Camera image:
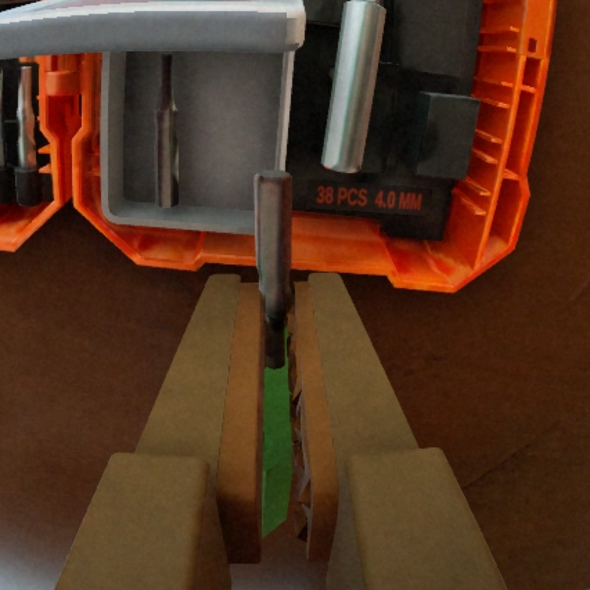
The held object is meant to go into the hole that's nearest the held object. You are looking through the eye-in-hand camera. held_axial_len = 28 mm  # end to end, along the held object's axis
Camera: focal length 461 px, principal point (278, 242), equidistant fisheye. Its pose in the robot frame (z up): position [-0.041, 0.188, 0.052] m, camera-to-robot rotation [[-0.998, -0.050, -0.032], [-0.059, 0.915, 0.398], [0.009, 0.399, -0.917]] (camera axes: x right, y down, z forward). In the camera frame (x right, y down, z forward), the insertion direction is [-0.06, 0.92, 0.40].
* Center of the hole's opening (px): (255, 441)
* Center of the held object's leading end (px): (275, 364)
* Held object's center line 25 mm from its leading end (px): (272, 197)
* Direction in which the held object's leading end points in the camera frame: [0.01, 0.92, 0.39]
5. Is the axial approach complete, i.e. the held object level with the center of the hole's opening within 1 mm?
No
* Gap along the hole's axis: 21.1 mm
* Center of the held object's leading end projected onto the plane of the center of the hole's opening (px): (268, 457)
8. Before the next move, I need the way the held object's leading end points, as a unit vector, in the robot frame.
[-0.07, 1.00, 0.01]
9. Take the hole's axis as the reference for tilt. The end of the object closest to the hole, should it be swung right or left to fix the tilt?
It should be swung left.
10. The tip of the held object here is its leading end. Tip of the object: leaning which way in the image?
Right
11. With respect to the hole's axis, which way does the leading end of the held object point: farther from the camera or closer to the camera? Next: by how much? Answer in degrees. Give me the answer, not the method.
0°
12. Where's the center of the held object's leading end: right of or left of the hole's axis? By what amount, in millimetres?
Right, 2.4 mm
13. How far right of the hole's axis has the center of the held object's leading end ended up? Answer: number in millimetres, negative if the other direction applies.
2.4
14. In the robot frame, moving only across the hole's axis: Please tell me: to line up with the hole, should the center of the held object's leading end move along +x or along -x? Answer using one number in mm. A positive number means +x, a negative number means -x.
2.3
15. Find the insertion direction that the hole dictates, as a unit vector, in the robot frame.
[0.00, 1.00, 0.00]
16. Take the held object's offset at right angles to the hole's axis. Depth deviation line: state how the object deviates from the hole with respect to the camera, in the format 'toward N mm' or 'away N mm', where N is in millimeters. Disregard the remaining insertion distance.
toward 3.7 mm
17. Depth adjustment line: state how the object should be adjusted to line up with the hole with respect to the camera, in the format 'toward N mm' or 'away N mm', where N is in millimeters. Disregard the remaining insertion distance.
away 3.7 mm
